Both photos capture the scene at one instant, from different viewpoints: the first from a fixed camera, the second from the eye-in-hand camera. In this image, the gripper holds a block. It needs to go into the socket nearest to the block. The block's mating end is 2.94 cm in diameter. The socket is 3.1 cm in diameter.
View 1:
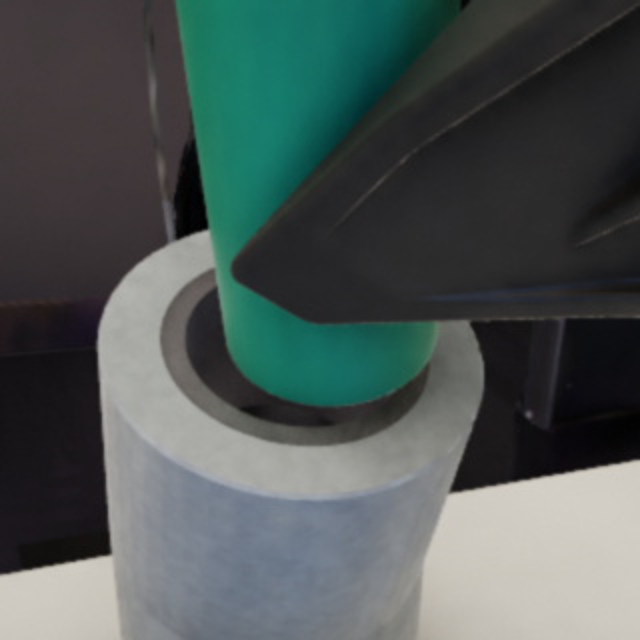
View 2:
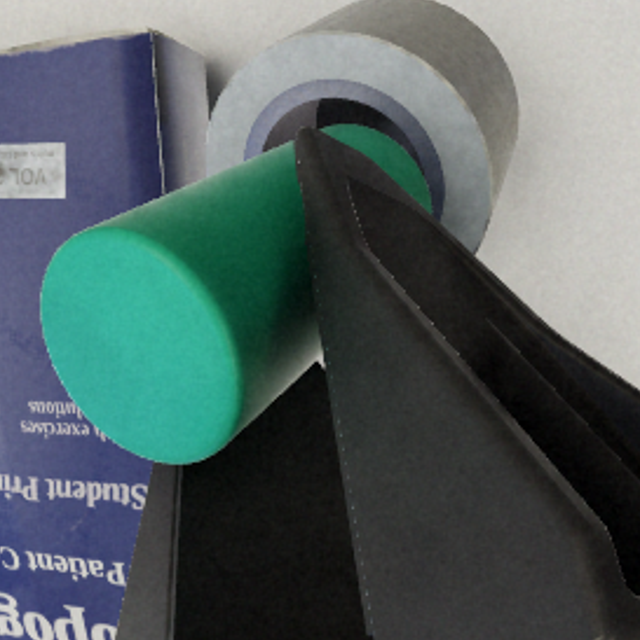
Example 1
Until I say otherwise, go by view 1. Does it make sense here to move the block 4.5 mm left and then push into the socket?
No. Swing the block's back end 10 degrees right, pivoting on its leading end. Then make that move, and guide it straight in.
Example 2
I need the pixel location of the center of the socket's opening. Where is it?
(297, 343)
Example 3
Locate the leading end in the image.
(332, 333)
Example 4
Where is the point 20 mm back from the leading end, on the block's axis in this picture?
(326, 213)
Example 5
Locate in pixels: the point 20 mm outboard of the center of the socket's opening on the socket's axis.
(314, 228)
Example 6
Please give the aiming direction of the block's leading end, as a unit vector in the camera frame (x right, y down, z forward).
[-0.01, 0.63, 0.78]
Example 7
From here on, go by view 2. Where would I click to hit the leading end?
(354, 205)
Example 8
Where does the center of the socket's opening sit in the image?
(340, 182)
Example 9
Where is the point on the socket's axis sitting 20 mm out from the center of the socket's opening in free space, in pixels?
(299, 229)
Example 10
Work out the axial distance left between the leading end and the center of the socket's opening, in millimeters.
2.6
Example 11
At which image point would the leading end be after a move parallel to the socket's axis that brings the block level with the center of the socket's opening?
(359, 199)
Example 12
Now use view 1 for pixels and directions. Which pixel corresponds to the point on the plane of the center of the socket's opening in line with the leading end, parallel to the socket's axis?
(329, 347)
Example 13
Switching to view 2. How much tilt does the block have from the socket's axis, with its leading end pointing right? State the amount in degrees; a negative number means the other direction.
+7
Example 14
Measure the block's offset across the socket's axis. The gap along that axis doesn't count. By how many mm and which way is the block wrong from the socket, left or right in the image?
3.6 mm right
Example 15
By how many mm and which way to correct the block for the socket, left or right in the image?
3.6 mm left
